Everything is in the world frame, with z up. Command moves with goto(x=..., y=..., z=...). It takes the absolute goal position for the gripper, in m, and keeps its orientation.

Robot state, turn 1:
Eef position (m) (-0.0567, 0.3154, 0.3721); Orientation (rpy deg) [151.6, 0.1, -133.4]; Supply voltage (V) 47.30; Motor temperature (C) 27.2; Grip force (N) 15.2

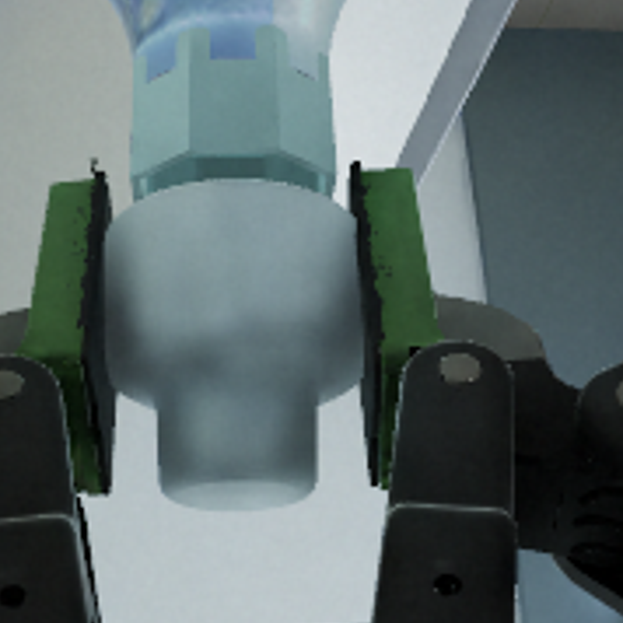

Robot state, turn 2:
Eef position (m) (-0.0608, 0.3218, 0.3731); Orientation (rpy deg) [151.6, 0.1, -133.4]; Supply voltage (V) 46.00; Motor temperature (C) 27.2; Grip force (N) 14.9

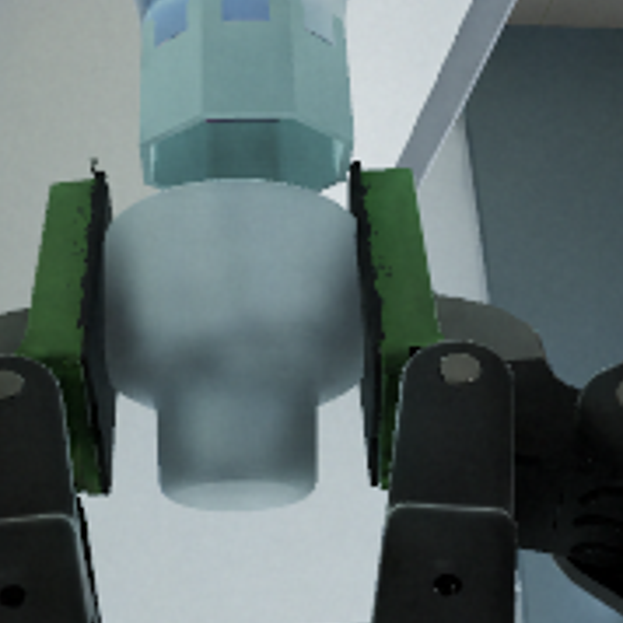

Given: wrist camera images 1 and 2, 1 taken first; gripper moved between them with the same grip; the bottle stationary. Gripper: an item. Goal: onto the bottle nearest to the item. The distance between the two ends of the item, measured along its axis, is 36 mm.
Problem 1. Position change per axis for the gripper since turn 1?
(-0.0041, 0.0064, 0.0010)
